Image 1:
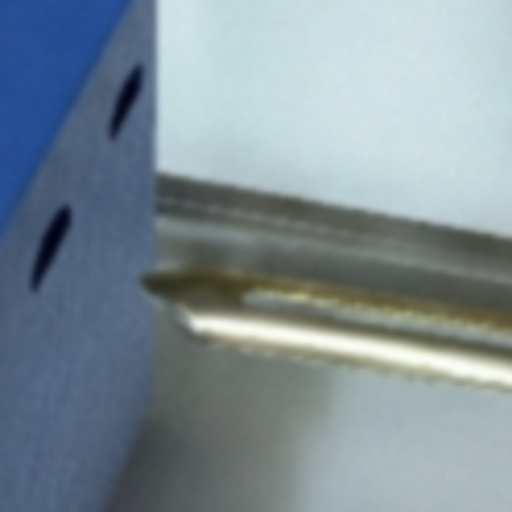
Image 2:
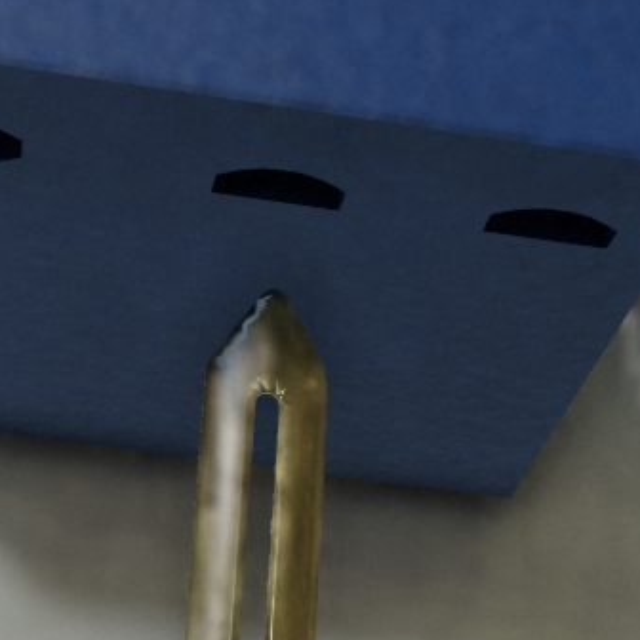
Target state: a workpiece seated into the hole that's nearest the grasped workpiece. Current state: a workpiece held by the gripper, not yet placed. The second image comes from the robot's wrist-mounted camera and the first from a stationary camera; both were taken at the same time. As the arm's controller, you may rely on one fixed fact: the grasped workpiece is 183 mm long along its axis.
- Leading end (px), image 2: [275, 291]
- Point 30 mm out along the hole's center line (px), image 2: [252, 532]
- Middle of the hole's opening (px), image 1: [50, 243]
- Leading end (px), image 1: [139, 280]
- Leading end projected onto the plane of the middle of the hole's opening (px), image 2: [281, 207]
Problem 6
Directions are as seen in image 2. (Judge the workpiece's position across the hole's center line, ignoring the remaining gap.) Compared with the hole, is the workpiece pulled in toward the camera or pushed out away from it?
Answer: Pushed out
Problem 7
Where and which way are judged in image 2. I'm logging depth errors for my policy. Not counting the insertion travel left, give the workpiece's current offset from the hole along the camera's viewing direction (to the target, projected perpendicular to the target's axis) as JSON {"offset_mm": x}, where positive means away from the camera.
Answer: {"offset_mm": 3}
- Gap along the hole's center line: 8 mm
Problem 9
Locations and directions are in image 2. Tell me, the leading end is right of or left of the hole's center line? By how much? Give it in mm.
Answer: 0 mm
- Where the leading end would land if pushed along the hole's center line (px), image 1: [53, 262]
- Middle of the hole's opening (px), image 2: [279, 186]
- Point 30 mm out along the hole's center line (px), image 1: [387, 312]
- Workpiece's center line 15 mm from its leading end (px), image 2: [262, 461]
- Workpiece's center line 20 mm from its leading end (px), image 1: [361, 324]
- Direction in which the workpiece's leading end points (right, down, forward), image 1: [-0.98, -0.20, 0.03]
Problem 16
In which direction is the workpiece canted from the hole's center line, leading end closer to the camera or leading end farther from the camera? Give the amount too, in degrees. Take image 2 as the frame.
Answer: 0.5 degrees farther
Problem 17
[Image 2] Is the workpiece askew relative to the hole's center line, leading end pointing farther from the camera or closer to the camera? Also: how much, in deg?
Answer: 0.5 degrees farther
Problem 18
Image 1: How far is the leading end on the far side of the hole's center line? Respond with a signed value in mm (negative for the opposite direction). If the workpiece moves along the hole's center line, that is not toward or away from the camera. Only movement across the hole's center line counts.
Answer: 2
